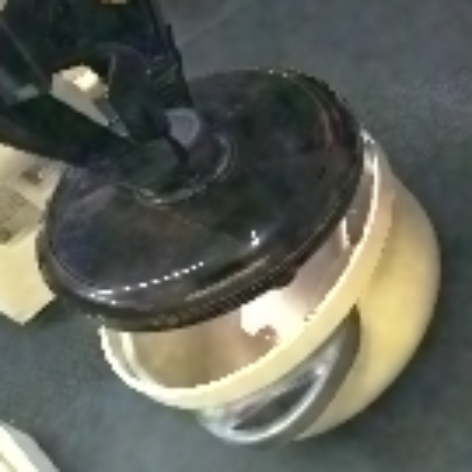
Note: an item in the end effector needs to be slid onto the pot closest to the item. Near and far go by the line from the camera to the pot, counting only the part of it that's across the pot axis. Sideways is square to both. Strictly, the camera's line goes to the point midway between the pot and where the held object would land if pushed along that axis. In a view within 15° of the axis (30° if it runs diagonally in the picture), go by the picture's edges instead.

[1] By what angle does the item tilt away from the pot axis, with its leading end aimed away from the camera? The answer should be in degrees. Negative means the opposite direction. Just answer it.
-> 6
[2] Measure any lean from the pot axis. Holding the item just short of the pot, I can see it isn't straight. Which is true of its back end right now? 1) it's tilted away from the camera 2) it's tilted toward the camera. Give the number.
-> 2
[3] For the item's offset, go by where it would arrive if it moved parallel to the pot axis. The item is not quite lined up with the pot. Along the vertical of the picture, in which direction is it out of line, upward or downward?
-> Upward
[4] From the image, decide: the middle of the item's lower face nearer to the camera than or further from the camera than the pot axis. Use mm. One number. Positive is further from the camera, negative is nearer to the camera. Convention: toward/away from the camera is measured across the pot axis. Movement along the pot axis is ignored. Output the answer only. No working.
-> 10
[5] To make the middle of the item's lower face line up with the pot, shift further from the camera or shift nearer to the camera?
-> nearer
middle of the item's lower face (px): (205, 193)
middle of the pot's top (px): (235, 238)
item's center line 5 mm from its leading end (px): (199, 184)
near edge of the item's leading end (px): (294, 274)
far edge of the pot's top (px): (165, 178)
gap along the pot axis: 15 mm
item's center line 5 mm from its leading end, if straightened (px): (195, 185)
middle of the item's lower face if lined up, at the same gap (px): (208, 215)
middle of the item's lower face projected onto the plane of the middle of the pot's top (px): (231, 216)
